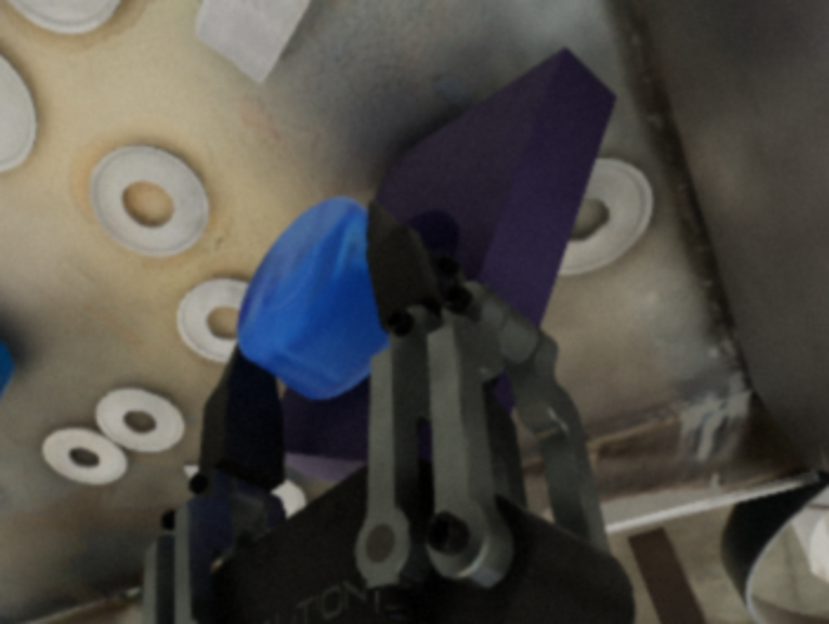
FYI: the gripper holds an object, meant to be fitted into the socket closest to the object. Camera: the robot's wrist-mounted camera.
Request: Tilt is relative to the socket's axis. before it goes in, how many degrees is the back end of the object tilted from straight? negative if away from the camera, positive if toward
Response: +8°

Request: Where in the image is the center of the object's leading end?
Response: (350, 314)

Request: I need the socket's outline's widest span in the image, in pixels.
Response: 197 px

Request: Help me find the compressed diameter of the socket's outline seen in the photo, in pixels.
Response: 80 px

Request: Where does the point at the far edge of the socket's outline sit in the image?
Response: (356, 274)

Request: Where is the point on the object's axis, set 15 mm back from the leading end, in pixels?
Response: (314, 290)

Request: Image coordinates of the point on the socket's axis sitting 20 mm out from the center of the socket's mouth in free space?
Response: (335, 256)

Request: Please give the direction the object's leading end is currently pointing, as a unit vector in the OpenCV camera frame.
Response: [0.77, 0.47, 0.44]

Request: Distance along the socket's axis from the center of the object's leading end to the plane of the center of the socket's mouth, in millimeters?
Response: 5 mm

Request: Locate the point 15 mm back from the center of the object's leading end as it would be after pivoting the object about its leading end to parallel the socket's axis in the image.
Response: (312, 289)

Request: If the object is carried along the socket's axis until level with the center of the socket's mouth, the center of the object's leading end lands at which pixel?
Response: (364, 323)

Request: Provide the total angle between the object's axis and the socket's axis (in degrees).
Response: 8 deg
